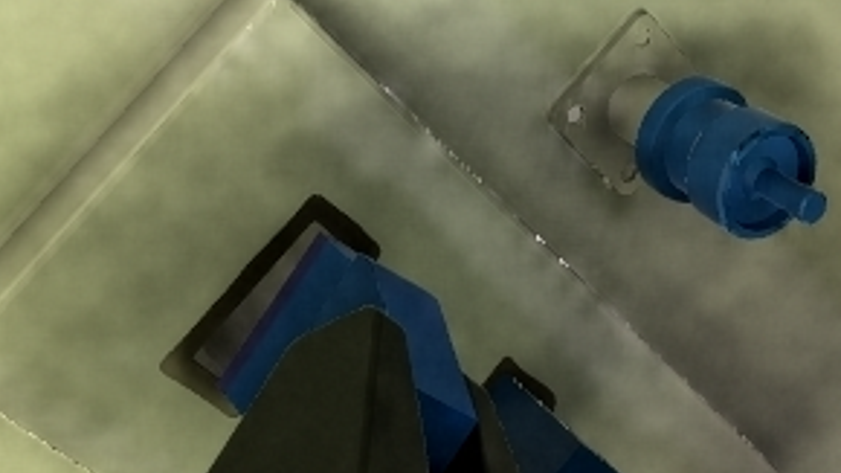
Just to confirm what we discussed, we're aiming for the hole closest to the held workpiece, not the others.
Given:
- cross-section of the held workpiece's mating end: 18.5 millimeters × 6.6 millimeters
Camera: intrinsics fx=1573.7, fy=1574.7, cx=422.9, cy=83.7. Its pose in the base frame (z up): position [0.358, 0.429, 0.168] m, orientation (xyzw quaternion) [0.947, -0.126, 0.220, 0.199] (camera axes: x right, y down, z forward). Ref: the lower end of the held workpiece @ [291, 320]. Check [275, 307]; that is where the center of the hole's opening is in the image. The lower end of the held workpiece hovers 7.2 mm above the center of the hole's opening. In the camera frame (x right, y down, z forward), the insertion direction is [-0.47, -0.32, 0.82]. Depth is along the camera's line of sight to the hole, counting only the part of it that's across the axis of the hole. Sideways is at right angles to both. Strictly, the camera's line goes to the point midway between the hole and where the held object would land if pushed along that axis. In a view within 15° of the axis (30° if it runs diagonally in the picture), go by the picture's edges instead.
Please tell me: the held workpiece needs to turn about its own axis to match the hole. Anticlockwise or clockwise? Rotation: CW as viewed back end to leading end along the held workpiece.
Clockwise
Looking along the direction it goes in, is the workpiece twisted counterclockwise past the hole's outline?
Yes.
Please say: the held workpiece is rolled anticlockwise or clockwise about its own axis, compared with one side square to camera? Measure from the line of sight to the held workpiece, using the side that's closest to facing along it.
Anticlockwise
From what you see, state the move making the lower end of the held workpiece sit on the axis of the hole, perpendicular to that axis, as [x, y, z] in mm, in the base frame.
[0.7, -2.5, 0.0]
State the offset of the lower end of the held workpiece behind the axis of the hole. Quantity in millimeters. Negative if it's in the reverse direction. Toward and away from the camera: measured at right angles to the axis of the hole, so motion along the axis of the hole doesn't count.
-3
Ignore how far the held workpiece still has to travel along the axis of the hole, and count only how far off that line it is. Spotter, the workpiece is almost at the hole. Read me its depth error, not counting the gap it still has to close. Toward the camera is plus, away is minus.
+3 mm
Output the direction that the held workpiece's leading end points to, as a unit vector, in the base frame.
[-0.02, 0.00, -1.00]
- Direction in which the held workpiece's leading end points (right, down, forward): [-0.48, -0.32, 0.82]
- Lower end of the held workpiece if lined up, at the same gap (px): [302, 337]
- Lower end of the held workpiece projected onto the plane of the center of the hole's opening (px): [264, 289]
